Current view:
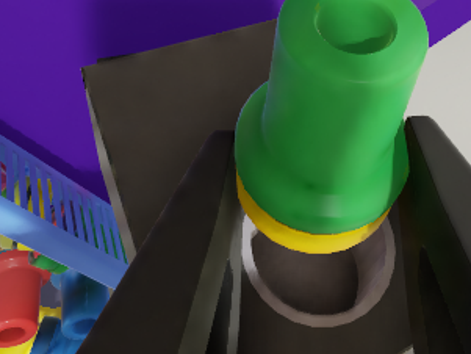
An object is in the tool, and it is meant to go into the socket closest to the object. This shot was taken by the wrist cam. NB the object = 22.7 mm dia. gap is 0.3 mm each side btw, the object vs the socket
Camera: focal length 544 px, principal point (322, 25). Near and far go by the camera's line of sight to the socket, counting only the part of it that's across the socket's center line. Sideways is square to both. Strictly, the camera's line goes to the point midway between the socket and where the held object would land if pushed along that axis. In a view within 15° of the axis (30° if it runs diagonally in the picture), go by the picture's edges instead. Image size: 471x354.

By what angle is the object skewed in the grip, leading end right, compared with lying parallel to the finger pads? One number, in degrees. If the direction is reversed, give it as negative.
-7

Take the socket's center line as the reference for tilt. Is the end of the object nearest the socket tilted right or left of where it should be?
right

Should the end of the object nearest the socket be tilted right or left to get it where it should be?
left

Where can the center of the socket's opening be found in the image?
(319, 239)

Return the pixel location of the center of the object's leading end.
(315, 173)

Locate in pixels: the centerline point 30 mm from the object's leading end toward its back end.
(352, 29)

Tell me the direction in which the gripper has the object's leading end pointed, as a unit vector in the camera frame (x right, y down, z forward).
[-0.14, 0.68, 0.72]

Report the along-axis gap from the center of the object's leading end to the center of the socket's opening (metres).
0.022 m

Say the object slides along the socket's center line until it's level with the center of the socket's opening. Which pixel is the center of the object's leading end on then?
(290, 231)
